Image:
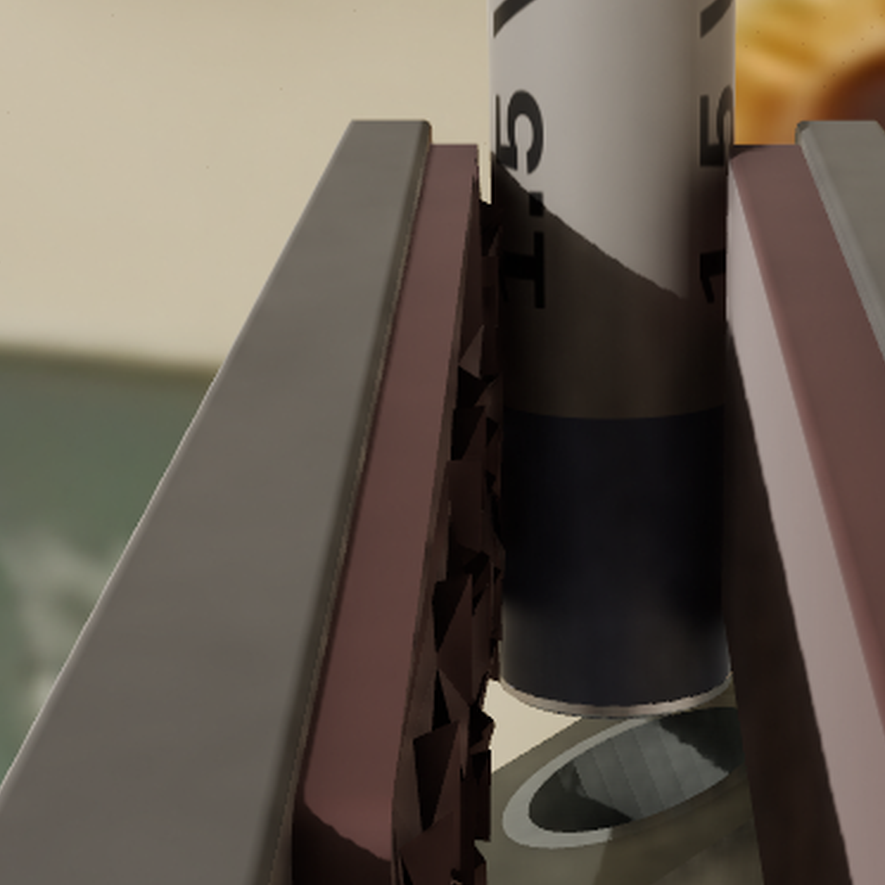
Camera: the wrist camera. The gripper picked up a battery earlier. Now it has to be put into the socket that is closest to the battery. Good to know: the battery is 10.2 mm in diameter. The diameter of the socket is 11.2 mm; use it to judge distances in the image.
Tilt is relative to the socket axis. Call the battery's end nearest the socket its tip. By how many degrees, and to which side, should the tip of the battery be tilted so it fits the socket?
21° to the right
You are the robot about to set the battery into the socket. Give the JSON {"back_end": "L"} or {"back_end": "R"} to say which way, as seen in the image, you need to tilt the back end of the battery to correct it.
{"back_end": "L"}
